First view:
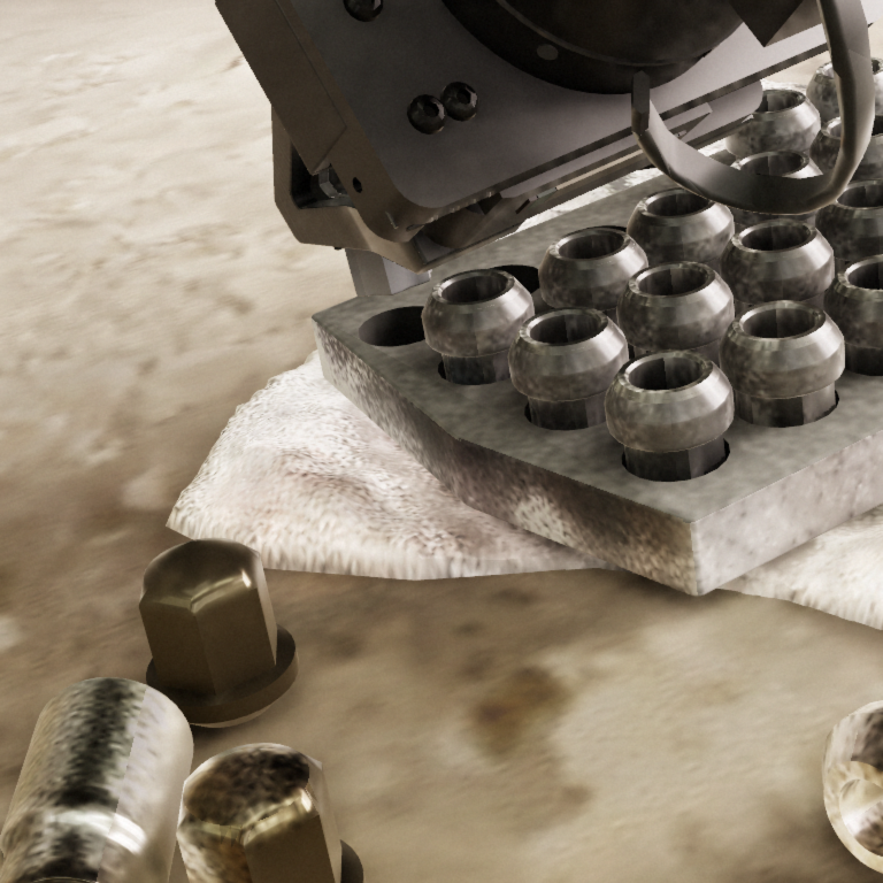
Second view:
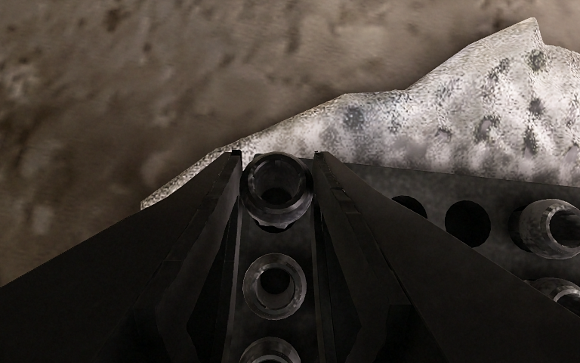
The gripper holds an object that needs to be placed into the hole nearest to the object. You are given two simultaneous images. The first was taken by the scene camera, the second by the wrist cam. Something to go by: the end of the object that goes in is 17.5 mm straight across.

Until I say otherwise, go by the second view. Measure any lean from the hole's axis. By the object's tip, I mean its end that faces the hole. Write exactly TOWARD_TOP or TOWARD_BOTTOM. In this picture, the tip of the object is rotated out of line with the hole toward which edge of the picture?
TOWARD_BOTTOM
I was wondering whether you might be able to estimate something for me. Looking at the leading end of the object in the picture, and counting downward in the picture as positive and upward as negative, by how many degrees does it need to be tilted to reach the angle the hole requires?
-8°
